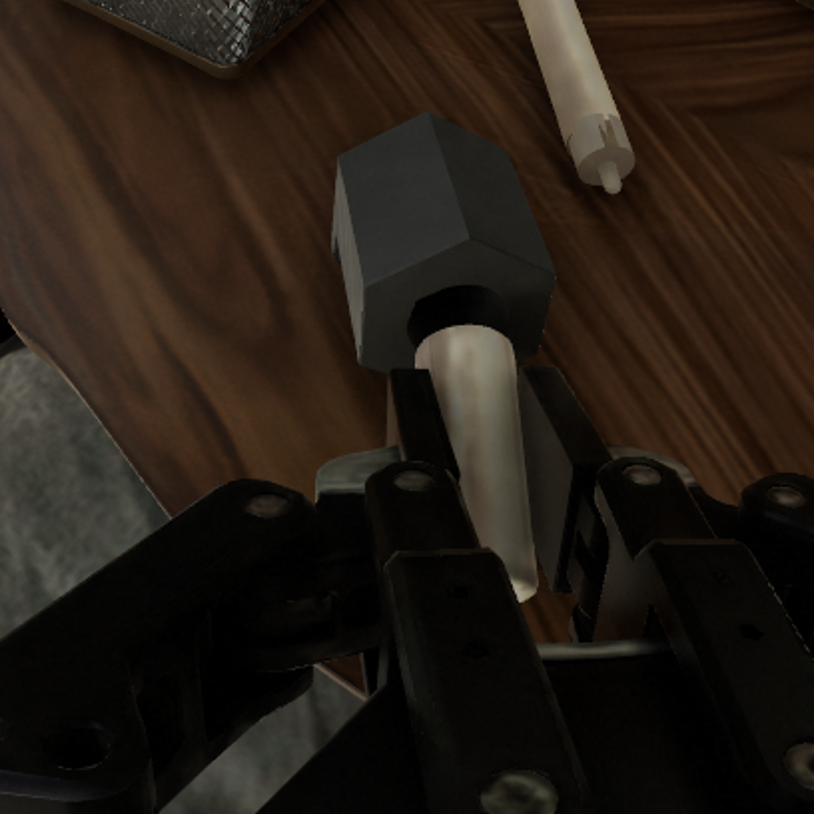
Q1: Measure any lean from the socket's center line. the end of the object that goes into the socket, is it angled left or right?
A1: right
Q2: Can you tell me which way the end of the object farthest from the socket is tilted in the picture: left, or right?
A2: Left
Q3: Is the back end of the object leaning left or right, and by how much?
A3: Left, 8°
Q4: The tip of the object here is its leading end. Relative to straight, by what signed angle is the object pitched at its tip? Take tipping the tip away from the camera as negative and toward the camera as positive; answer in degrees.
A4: +10°
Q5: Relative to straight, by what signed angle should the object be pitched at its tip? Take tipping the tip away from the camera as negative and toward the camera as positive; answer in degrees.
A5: -10°
